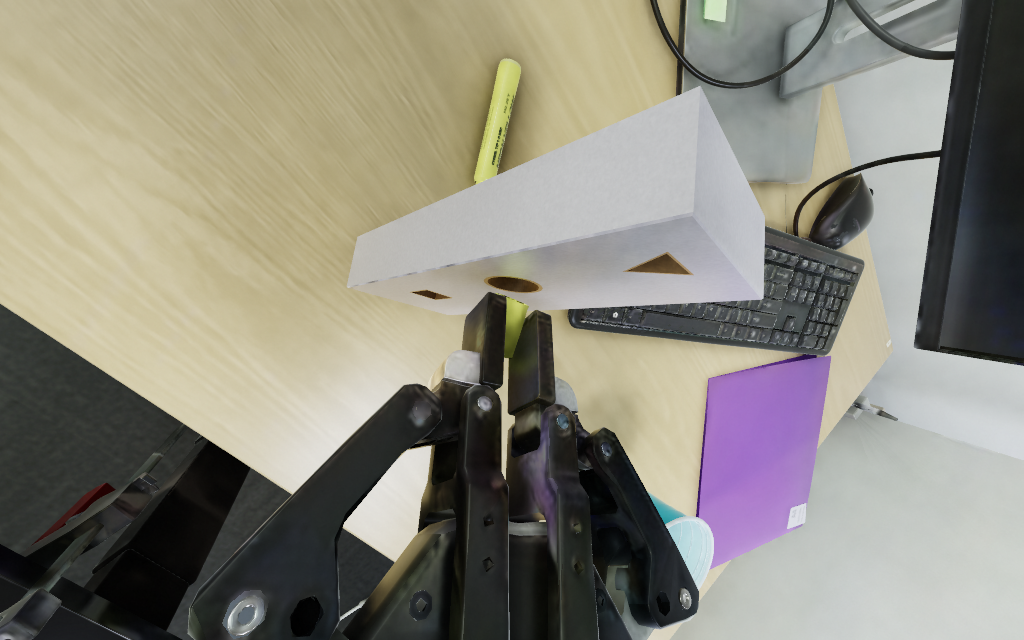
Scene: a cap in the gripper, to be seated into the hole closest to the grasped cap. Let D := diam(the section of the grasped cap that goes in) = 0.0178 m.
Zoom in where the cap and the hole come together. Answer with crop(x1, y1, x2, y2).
crop(460, 240, 570, 350)
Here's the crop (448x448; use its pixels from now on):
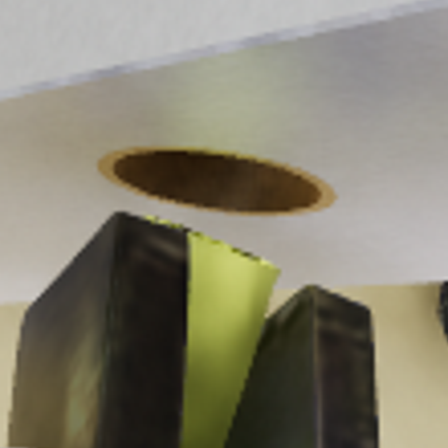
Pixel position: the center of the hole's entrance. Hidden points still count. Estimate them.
(216, 183)
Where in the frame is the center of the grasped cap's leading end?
(213, 240)
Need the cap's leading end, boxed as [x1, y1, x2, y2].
[145, 213, 281, 268]
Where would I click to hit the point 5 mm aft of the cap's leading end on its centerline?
(195, 287)
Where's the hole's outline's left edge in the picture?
(111, 168)
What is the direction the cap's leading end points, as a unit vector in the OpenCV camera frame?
[0.37, -0.92, -0.10]
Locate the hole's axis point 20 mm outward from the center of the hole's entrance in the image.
(190, 373)
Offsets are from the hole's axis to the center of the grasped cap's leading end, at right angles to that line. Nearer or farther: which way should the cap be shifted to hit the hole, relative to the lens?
Farther
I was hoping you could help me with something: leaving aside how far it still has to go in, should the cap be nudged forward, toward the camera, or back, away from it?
back
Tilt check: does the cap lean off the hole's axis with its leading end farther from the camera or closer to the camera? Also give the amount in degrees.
Closer, 15.3 degrees
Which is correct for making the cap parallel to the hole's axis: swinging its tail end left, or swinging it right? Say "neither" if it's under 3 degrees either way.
Right
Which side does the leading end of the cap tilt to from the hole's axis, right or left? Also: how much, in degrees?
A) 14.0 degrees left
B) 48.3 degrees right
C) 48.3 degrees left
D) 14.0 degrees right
D
